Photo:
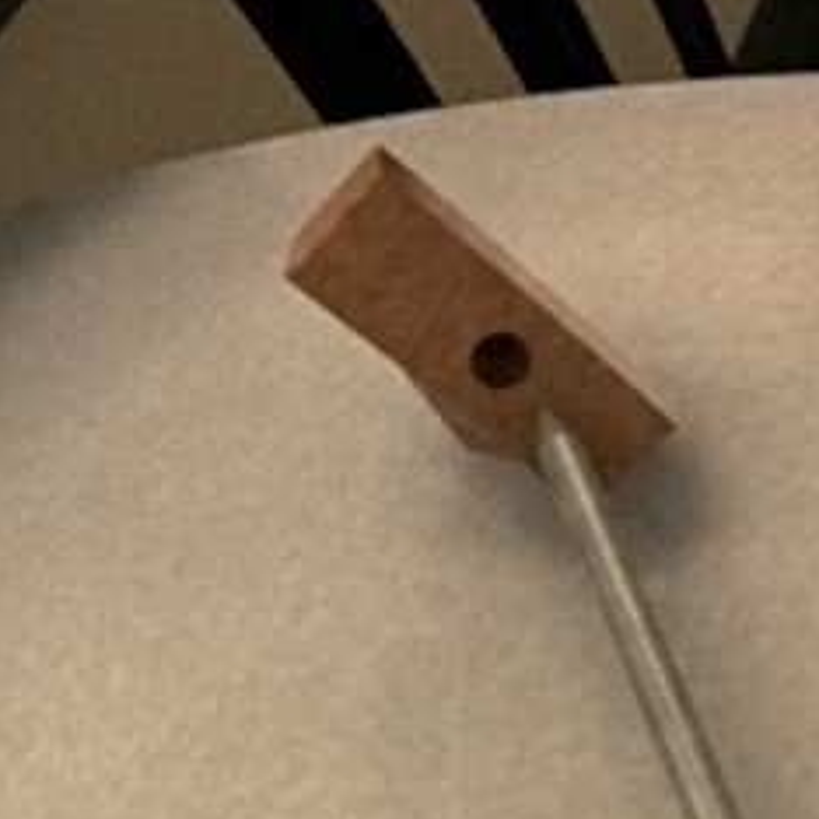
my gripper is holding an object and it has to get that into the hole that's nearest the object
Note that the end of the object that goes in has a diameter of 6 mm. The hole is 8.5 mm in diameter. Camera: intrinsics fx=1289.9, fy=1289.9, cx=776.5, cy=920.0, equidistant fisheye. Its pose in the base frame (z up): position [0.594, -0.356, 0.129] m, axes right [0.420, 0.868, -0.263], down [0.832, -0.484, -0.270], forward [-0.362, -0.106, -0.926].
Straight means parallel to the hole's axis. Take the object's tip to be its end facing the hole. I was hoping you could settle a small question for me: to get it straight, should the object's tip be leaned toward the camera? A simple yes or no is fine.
No

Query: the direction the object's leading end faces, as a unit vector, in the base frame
[-1.00, 0.06, 0.02]

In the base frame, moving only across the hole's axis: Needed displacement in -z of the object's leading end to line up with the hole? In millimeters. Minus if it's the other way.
-9.0

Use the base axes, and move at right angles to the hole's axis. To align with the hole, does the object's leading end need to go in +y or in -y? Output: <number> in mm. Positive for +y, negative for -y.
-1.3

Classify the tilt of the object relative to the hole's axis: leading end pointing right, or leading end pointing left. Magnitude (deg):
1.0° left

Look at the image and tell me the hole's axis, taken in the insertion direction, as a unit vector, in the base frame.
[-0.92, 0.00, -0.39]

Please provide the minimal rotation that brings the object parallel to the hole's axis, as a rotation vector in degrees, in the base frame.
[-1, -24, 3]

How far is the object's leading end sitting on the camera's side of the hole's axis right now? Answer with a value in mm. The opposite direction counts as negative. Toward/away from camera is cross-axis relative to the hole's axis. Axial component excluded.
-9.3
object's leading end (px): [546, 415]
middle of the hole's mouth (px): [500, 360]
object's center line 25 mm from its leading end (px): [598, 543]
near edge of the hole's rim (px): [490, 333]
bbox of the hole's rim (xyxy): [469, 332, 531, 389]
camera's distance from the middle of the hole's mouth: 18.2 cm
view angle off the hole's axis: 18.2°
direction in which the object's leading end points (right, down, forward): [-0.37, -0.87, 0.34]
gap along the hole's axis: 2.3 mm
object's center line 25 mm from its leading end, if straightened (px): [573, 483]
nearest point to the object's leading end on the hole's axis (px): [502, 365]
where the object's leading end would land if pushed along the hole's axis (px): [543, 410]
